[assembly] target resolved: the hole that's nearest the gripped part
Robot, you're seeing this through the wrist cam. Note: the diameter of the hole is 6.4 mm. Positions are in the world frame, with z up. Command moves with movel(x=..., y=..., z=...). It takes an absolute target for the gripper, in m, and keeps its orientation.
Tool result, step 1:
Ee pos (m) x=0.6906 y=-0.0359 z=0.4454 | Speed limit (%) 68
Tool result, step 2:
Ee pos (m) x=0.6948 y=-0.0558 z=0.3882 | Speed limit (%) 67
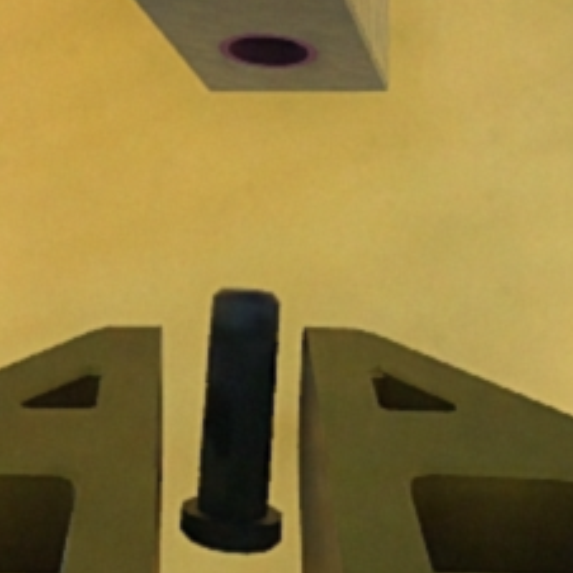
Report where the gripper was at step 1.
x=0.6906 y=-0.0359 z=0.4454

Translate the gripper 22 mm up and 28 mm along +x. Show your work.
Now at x=0.6948 y=-0.0558 z=0.3882
Move by x=0.0280 y=0.0000 z=0.0220
x: 0.6948 + 0.0280 = 0.7228
y: -0.0558 + 0.0000 = -0.0558
z: 0.3882 + 0.0220 = 0.4102
So: movel(x=0.7228, y=-0.0558, z=0.4102)

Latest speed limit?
67%
